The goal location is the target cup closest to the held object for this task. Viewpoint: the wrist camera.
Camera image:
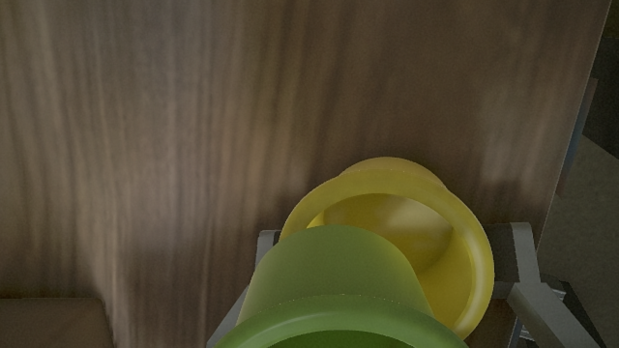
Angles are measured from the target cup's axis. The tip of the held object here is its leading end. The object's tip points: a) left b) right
a
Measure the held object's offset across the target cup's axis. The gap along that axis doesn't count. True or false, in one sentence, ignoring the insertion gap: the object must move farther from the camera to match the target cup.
False, it must not move farther from the camera.
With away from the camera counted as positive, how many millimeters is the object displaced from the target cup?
1.9 mm
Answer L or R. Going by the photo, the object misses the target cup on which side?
L
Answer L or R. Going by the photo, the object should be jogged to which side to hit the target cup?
R
